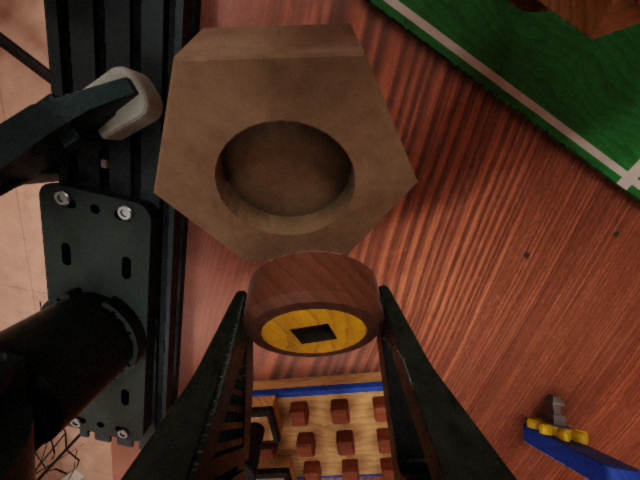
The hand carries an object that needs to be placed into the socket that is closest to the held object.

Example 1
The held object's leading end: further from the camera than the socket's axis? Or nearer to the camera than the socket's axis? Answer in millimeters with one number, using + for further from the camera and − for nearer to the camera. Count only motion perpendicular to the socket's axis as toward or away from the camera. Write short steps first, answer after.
Leading end at (313, 286), socket at (286, 188)
Gap along the axis ≈ 24.4 mm
Pushed straight in, it lands at (311, 242)
Its miss has a component of 53.3 px further from the camera
Scale that way ≈ 1.7 px/mm
Offset = 53.3 / 1.7 = 31.4 mm
Final answer: 31.4
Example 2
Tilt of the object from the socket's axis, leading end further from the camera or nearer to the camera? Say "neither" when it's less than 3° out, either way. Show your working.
Leading end at (313, 286)
20 mm back along its center line: (314, 333)
If it were straight, that would be at (314, 333)
The difference has a component of 0.1 px further from the camera
At about 1.16 px/mm, that's 0.1 / 1.16 = 0.1 mm
Its tail end leans asin(0.1 / 20) = 0° that way
Final answer: neither
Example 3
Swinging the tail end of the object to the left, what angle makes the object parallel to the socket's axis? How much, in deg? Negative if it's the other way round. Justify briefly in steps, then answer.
Leading end at (313, 286)
20 mm back along its center line: (314, 333)
If it were straight, that would be at (314, 333)
The difference has a component of 0.6 px to the left
At about 2.75 px/mm, that's 0.6 / 2.75 = 0.2 mm
Its tail end leans asin(0.2 / 20) = 1° that way, so its leading end points to the right
Final answer: -1
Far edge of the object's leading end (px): (311, 314)
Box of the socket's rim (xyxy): [215, 121, 355, 234]
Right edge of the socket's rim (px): (354, 189)
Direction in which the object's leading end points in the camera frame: [-0.03, -0.75, 0.66]
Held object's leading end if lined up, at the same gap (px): (284, 234)
